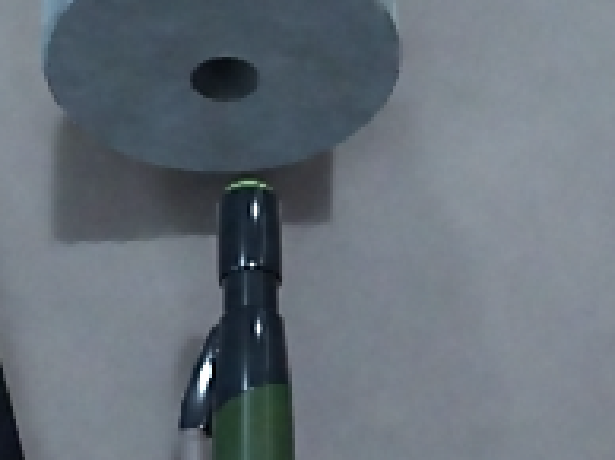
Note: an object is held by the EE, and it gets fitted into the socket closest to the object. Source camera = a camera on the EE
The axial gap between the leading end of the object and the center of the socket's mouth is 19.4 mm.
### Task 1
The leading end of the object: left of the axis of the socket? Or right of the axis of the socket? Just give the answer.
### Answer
Right

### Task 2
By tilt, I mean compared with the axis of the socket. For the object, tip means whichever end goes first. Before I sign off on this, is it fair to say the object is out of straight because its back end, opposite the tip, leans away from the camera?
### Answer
No

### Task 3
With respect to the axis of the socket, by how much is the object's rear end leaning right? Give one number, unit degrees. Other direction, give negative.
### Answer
-2

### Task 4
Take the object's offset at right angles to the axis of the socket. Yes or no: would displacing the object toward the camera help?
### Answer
Yes
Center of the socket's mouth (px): [225, 80]
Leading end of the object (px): [248, 192]
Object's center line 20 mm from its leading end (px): [250, 307]
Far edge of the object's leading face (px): [249, 207]
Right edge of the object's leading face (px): [274, 192]
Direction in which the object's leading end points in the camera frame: [-0.04, -0.91, 0.41]
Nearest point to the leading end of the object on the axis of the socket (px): [230, 186]
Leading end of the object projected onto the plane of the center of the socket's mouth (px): [242, 87]
